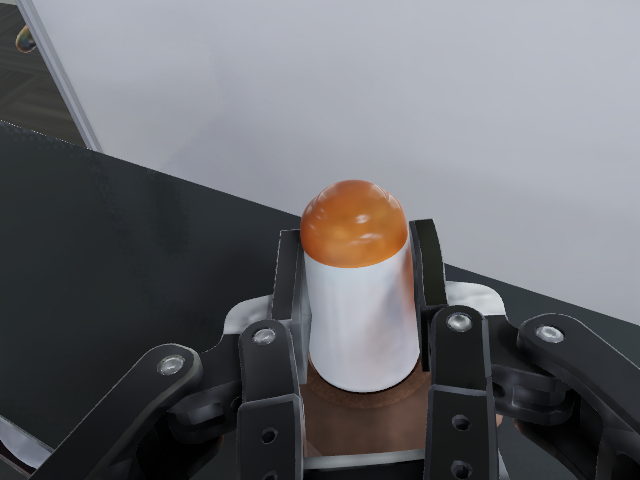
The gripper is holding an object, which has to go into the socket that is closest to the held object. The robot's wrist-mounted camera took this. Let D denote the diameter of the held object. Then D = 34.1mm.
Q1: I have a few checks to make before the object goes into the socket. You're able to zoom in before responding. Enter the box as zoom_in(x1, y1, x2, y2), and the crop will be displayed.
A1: zoom_in(200, 100, 560, 460)
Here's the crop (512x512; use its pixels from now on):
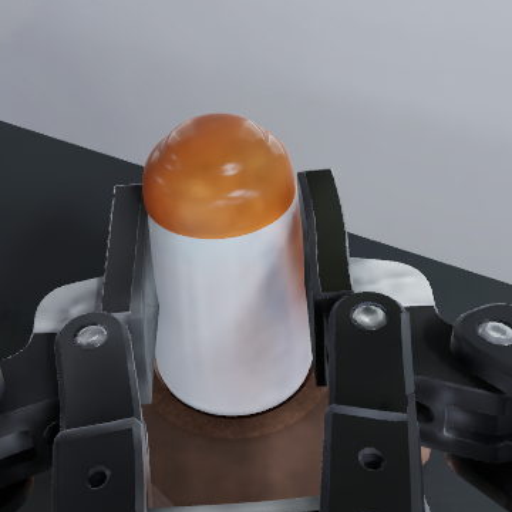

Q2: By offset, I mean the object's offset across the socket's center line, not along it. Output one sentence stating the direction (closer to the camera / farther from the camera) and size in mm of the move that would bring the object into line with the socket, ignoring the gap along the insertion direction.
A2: Move it 7 mm farther from the camera.

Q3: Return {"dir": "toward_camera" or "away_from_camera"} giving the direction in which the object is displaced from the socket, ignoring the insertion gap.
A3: {"dir": "toward_camera"}

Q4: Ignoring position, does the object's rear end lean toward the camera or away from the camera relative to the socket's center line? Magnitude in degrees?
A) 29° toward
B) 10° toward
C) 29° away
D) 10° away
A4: D

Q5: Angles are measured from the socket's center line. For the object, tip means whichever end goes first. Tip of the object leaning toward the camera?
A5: Yes

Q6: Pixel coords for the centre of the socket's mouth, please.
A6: (233, 344)

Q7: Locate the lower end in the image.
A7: (235, 362)

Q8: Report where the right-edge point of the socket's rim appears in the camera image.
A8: (317, 338)

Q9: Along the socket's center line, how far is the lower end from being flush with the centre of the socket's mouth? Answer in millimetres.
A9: 4 mm

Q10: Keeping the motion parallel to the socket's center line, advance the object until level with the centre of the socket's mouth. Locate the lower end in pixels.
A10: (235, 372)

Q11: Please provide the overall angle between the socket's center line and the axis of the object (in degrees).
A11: 10°
